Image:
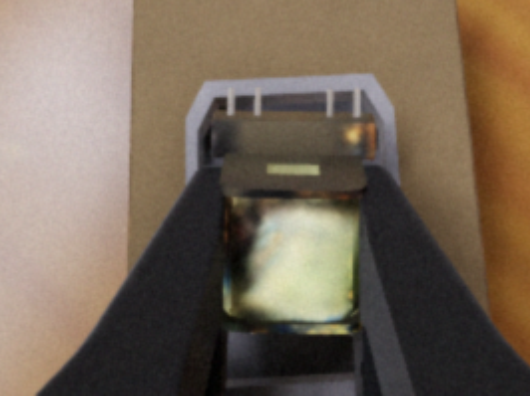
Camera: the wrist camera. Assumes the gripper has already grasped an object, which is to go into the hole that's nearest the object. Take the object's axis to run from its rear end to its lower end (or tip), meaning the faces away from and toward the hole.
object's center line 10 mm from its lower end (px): (291, 242)

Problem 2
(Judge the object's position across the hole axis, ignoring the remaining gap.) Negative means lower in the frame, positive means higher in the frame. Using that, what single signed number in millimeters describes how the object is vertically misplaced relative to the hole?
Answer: +2 mm

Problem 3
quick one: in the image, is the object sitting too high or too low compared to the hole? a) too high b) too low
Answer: a

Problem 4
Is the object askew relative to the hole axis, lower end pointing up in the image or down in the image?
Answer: up
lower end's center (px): (292, 204)

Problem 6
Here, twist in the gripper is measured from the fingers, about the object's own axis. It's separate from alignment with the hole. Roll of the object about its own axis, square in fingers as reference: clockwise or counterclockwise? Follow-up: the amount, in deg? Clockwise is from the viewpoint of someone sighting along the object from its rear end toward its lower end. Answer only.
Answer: clockwise, 1 degree
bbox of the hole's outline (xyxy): [197, 89, 402, 389]
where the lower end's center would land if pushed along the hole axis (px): (292, 208)
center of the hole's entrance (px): (294, 230)
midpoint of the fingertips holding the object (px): (291, 211)

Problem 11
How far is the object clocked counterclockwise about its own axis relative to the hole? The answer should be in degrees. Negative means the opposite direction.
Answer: -4
